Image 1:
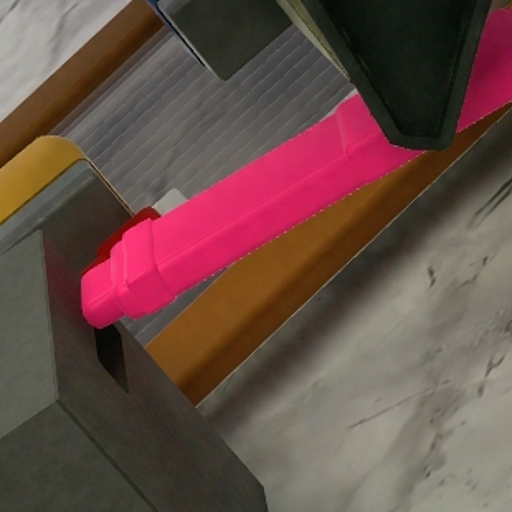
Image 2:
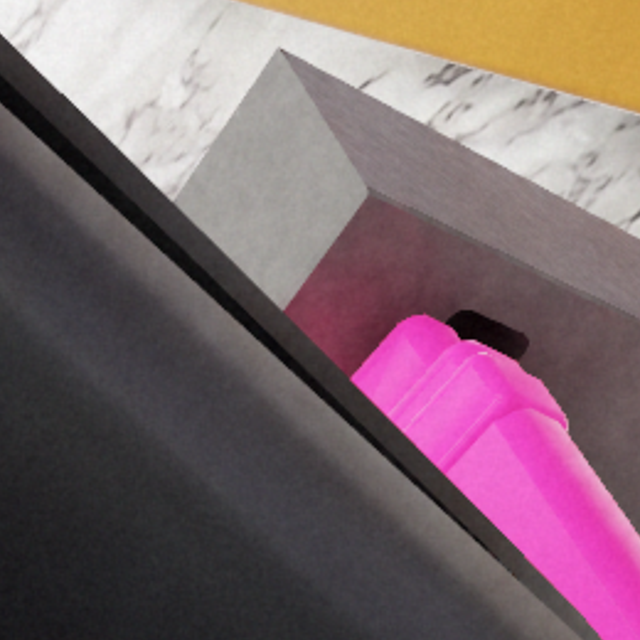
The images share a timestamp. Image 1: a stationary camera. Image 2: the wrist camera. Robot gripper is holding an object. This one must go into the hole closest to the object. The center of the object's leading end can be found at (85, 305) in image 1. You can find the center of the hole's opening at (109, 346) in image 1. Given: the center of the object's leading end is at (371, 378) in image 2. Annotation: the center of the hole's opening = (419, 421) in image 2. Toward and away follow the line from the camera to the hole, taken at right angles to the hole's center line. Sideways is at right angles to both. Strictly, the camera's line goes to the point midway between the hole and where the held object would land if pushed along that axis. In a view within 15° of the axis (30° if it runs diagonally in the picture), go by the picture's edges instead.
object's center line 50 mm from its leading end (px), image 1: (288, 184)
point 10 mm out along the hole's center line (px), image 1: (147, 320)
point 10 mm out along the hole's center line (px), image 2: (454, 484)
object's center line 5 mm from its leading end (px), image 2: (390, 411)
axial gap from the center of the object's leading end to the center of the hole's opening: 1.1 mm
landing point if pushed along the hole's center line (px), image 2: (367, 371)
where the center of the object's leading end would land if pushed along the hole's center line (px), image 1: (81, 308)
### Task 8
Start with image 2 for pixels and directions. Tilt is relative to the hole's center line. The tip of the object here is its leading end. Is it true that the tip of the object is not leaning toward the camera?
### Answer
No
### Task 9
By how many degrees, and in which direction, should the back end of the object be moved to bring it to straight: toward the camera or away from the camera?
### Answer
4°, toward the camera
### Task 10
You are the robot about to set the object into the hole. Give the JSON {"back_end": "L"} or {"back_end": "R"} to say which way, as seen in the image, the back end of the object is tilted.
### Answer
{"back_end": "R"}
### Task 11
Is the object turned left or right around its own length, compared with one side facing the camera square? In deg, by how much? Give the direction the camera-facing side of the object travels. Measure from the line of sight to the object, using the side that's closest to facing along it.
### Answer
left, 25°
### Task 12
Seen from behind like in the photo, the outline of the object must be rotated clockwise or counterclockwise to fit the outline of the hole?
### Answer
counterclockwise
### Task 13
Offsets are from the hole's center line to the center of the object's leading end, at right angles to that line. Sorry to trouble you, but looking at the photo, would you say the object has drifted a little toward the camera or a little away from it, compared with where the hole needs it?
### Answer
toward
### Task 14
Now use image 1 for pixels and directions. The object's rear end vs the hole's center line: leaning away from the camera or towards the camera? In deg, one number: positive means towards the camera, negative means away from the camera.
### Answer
-1
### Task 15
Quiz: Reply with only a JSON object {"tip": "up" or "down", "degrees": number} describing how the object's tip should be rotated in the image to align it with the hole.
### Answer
{"tip": "down", "degrees": 4}
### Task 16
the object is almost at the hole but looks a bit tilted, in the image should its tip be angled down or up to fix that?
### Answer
its tip should be angled down.
